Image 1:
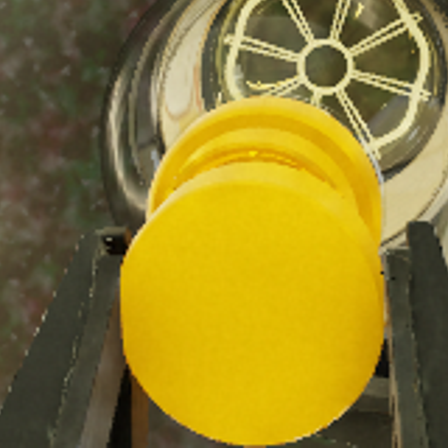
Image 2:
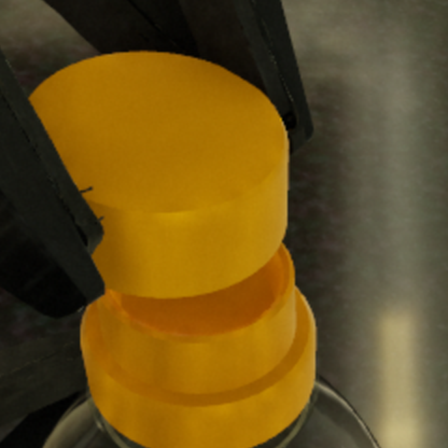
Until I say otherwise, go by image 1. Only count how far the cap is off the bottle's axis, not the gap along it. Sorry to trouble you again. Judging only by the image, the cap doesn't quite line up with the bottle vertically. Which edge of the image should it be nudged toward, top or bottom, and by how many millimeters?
Top, 3 mm

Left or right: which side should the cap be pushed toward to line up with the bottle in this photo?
left

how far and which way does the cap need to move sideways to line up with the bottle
1 mm left

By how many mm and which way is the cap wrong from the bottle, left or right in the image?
1 mm right
